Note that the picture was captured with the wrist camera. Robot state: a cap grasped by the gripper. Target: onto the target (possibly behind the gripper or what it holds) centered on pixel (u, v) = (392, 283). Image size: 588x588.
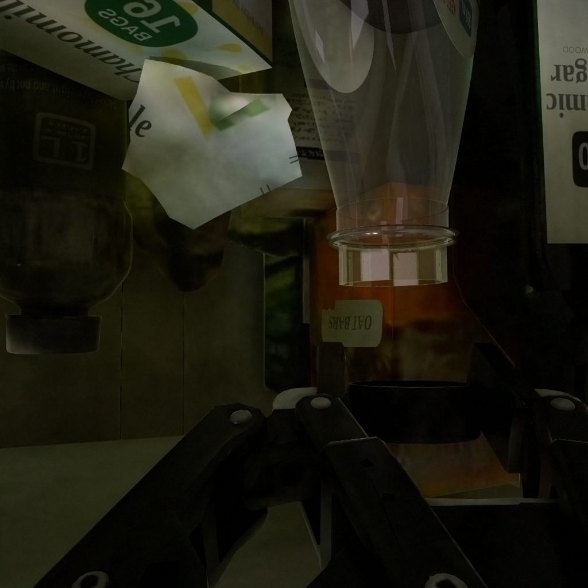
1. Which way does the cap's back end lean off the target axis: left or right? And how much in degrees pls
Right, 2°

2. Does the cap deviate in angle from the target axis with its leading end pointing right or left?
Left

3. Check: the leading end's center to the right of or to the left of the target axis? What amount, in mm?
Right, 5 mm

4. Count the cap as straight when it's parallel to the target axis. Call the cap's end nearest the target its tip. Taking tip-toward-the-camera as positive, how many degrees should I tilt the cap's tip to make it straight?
3 degrees

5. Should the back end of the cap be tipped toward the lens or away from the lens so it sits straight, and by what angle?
Away from the lens, 3°

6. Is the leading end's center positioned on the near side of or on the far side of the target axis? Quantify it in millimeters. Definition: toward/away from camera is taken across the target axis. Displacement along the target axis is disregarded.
Can't tell exactly from this view: somewhere between 21 mm to the near side and 1 mm to the near side. I'd look again from closer, or from another side.

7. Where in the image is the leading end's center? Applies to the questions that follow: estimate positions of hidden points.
[409, 382]

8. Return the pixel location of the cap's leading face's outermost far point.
[408, 378]

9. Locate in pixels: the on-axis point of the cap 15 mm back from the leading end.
[411, 433]

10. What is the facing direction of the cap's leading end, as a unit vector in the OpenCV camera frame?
[-0.02, -0.99, 0.11]

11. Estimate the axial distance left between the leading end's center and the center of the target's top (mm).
30 mm

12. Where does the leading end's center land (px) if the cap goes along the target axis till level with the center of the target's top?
[408, 282]

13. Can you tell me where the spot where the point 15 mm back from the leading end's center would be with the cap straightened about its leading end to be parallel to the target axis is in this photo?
[409, 432]
